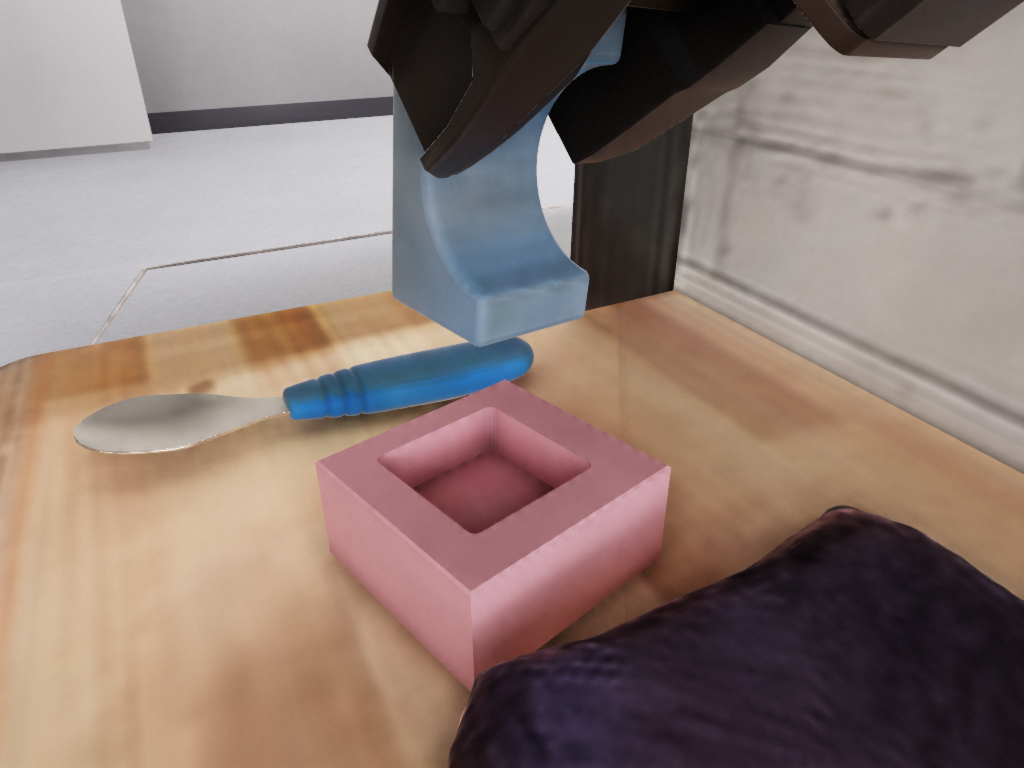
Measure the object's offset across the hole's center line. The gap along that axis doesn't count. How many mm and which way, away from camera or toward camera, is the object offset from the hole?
15 mm away from the camera.

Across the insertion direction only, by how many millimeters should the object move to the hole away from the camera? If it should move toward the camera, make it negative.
-15 mm

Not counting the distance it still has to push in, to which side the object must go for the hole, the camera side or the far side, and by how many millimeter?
To the camera side, 15 mm.

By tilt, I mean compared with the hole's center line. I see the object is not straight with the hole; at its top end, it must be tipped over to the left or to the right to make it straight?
It must be tipped to the left.

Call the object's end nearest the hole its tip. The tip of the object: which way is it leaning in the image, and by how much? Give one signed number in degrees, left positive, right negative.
5°

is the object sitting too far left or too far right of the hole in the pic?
too far right
